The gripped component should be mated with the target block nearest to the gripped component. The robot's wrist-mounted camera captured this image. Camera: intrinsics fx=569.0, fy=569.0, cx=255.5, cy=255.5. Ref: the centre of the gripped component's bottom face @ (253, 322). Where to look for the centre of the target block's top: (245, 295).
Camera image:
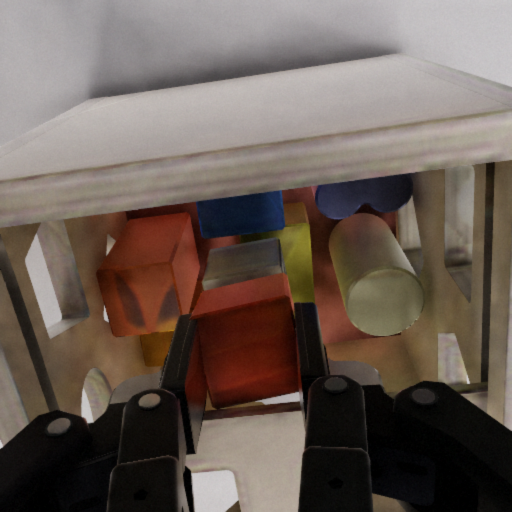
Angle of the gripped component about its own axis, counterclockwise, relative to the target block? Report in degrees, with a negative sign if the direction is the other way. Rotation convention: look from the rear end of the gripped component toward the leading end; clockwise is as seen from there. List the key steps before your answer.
Across its leading end, its midline runs from (210, 332) to (296, 312)
Matched to the target block, that would run from (210, 330) to (296, 314)
So it's rolled about 2° counterclockwise
=> 2
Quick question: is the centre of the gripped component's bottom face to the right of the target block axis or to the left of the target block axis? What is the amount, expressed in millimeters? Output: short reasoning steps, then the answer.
Leading end at (253, 322), target block at (245, 295)
Gap along the axis ≈ 19.7 mm
Pushed straight on, it lands at (253, 295)
Its miss has a component of 8.0 px right
Scale that way ≈ 2.75 px/mm
Offset = 8.0 / 2.75 = 2.9 mm
=> 2.9 mm right
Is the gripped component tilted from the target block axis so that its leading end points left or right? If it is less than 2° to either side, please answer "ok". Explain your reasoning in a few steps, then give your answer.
Leading end at (253, 322)
20 mm back along its center line: (250, 343)
If it were straight, that would be at (251, 356)
The difference has a component of 1.6 px left
At about 3.35 px/mm, that's 1.6 / 3.35 = 0.5 mm
Its rear end leans asin(0.5 / 20) = 1° that way, so its leading end points right
=> ok
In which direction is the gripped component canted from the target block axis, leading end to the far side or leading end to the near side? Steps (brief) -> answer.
If it were straight, the gripped component would be seen about 30° from end-on
It's seen about 19° from end-on
Its rear end leans 30 - 19 = 11° to the near side, so its leading end points to the far side
=> Far side
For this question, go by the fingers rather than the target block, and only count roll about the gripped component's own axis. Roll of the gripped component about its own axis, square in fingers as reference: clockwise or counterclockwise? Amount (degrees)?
9° counterclockwise
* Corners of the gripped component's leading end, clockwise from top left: (199, 291), (286, 271), (305, 353), (221, 371)
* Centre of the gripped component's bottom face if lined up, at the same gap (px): (244, 322)
